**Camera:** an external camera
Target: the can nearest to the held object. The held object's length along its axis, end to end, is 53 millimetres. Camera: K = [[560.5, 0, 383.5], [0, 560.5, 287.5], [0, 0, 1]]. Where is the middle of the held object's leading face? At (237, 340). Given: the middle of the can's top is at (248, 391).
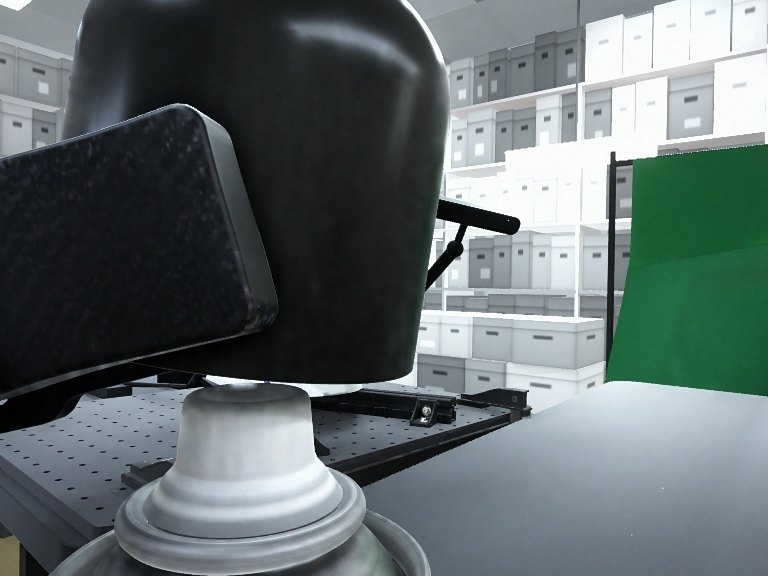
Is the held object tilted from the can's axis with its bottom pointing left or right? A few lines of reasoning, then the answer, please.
Bottom at (237, 340)
30 mm back along its center line: (269, 139)
If it were straight, that would be at (240, 138)
The difference has a component of 28.5 px right
At about 6.96 px/mm, that's 28.5 / 6.96 = 4.1 mm
Its upper end leans asin(4.1 / 30) = 8° that way, so its bottom points left
So: left
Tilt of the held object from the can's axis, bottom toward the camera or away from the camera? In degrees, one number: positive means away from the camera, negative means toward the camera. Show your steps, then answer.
If it were straight, the held object would be seen about 84° from end-on
It's seen about 81° from end-on
Its upper end leans 84 - 81 = 3° toward the camera, so its bottom points away from the camera
So: +3
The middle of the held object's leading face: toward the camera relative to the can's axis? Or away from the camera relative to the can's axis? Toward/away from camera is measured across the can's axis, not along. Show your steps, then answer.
Bottom at (237, 340), can at (248, 391)
Gap along the axis ≈ 6.2 mm
Pushed straight on, it lands at (237, 381)
Its miss has a component of 10.3 px away from the camera
Scale that way ≈ 1.27 px/mm
Offset = 10.3 / 1.27 = 8.1 mm
So: away
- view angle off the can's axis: 79°
